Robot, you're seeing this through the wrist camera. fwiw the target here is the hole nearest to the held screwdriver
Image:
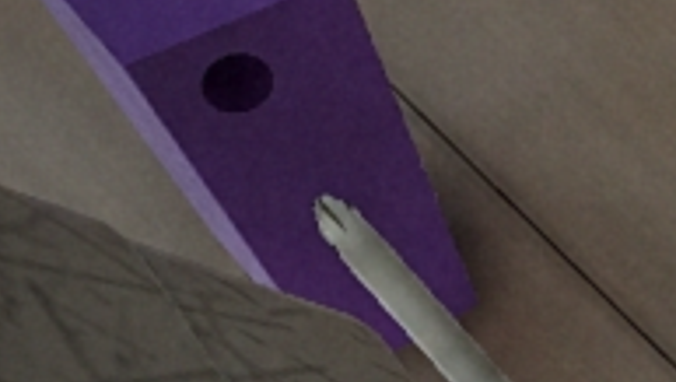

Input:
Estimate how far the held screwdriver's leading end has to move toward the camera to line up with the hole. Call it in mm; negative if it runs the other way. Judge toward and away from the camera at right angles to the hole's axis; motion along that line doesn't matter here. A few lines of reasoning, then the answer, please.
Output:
Leading end at (319, 200), hole at (237, 84)
Gap along the axis ≈ 16.2 mm
Pushed straight in, it lands at (234, 102)
Its miss has a component of 14.5 px away from the camera
Scale that way ≈ 7.44 px/mm
Offset = 14.5 / 7.44 = 1.9 mm
=> 1.9
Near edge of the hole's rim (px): (216, 59)
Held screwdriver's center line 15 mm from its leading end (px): (399, 291)
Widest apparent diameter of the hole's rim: 74 px
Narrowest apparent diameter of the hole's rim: 59 px
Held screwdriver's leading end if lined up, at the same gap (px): (324, 182)
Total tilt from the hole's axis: 1°
